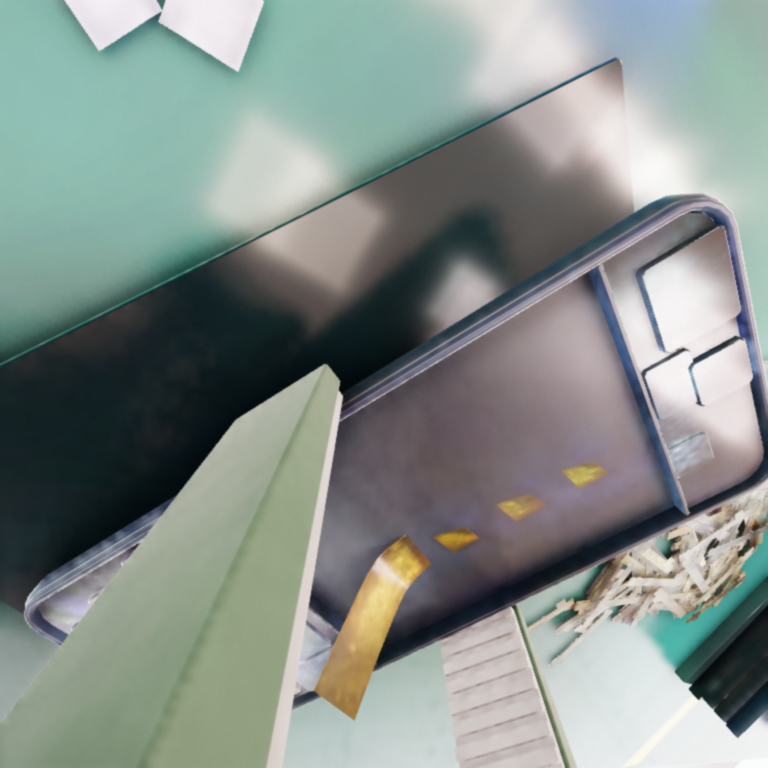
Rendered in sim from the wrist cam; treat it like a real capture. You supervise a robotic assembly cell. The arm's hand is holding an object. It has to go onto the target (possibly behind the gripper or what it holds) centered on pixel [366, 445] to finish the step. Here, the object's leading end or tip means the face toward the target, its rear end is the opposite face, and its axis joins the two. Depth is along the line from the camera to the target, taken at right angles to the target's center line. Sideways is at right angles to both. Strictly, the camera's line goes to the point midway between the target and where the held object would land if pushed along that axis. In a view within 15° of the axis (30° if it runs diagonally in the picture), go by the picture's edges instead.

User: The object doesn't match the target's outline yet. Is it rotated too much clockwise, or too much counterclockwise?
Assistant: It's rotated too much counterclockwise.
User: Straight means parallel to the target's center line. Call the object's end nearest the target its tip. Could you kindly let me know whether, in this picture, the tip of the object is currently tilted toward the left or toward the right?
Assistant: The tip is tilted toward the right.
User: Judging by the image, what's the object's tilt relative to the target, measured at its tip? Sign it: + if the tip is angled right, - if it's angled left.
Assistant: 12°
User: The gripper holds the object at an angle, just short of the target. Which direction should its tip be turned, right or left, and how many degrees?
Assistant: Left, 12 degrees
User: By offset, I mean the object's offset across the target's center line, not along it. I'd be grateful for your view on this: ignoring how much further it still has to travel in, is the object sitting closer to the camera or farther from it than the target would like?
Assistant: farther
